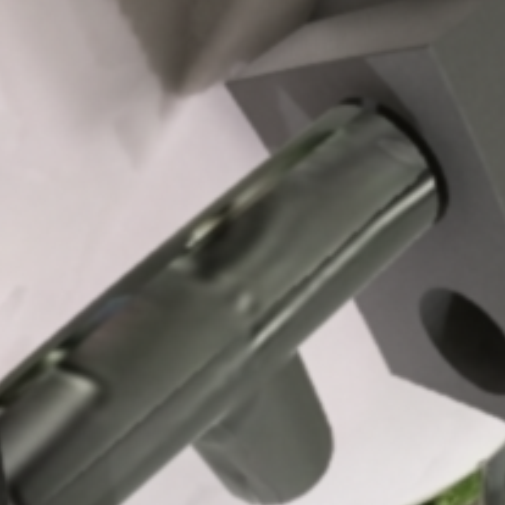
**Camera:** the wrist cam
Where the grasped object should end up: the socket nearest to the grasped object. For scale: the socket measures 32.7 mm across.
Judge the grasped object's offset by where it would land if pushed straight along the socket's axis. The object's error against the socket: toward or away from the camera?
Toward
